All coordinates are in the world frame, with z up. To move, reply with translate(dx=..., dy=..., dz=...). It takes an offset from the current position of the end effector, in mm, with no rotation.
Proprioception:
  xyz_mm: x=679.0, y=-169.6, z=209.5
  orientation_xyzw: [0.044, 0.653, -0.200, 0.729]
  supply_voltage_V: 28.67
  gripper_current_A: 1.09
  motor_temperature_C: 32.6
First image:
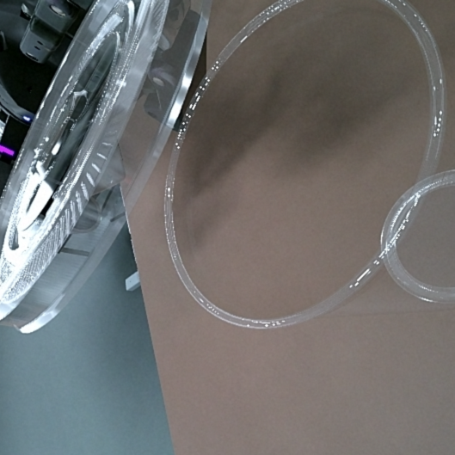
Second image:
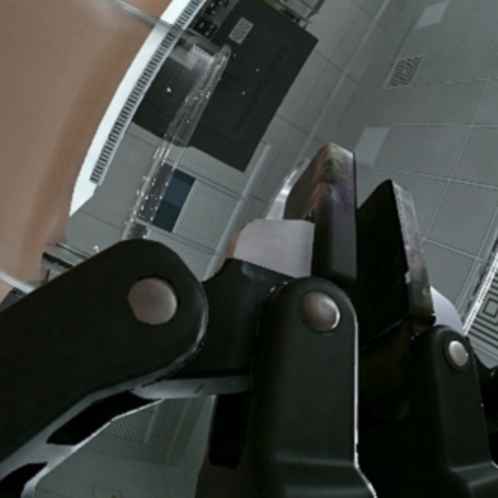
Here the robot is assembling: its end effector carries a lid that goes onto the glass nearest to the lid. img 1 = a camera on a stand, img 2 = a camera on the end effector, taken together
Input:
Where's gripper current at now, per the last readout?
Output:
1.09 A
